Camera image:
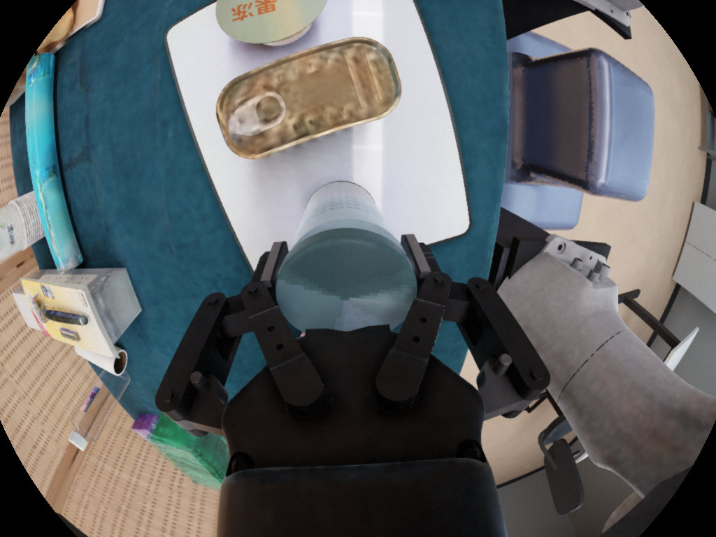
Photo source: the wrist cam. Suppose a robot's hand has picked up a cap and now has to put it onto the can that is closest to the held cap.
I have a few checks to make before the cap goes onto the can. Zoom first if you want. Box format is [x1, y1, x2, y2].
[230, 170, 460, 400]
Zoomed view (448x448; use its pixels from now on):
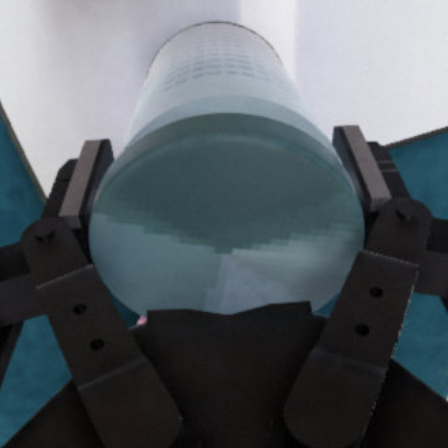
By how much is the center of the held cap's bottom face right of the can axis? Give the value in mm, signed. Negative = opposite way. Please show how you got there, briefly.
Leading end at (226, 227), can at (229, 213)
Gap along the axis ≈ 8.0 mm
Pushed straight on, it lands at (225, 212)
Its miss has a component of 4.1 px left
Scale that way ≈ 3.79 px/mm
Offset = 4.1 / 3.79 = 1.1 mm
Final answer: -1.1
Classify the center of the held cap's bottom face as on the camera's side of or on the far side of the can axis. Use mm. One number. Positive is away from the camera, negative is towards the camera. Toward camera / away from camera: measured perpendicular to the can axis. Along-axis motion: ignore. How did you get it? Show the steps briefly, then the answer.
Leading end at (226, 227), can at (229, 213)
Gap along the axis ≈ 8.0 mm
Pushed straight on, it lands at (225, 212)
Its miss has a component of 1.8 px towards the camera
Scale that way ≈ 3.29 px/mm
Offset = 1.8 / 3.29 = 0.5 mm
Final answer: -0.5
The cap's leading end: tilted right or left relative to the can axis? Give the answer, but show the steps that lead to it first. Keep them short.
Leading end at (226, 227)
10 mm back along its center line: (227, 255)
If it were straight, that would be at (227, 249)
The difference has a component of 1.2 px left
At about 4.25 px/mm, that's 1.2 / 4.25 = 0.3 mm
Its back end leans asin(0.3 / 10) = 2° that way, so its leading end points right
Final answer: Right
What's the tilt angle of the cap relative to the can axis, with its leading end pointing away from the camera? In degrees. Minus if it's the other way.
-11
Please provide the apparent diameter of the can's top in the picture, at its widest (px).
242 px
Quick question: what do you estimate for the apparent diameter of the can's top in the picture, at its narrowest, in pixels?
212 px
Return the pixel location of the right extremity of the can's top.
(349, 203)
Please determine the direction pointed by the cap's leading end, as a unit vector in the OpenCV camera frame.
[-0.06, -0.61, 0.79]
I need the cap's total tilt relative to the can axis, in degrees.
11°
